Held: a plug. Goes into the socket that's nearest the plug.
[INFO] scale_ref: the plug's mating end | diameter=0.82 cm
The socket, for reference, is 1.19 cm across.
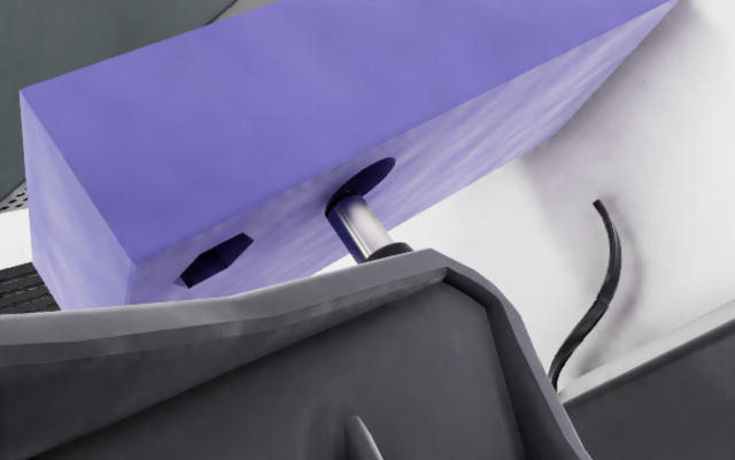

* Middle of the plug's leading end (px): [341, 203]
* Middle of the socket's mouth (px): [360, 185]
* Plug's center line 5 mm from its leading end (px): [360, 231]
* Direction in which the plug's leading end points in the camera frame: [-0.52, -0.75, 0.42]
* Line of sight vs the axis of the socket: 75°
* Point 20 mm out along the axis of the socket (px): [448, 302]
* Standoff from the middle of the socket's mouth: 1.6 mm
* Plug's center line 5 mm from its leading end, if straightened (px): [363, 232]
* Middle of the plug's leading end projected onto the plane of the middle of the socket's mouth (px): [334, 193]
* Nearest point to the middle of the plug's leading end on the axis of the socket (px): [367, 193]

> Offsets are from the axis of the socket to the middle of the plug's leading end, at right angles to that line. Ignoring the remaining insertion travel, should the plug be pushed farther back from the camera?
Yes.

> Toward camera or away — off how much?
4.5 mm toward the camera.

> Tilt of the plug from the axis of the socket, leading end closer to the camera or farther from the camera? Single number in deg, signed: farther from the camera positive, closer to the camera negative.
13

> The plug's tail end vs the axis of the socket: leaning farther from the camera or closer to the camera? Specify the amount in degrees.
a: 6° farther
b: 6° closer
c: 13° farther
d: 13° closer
d
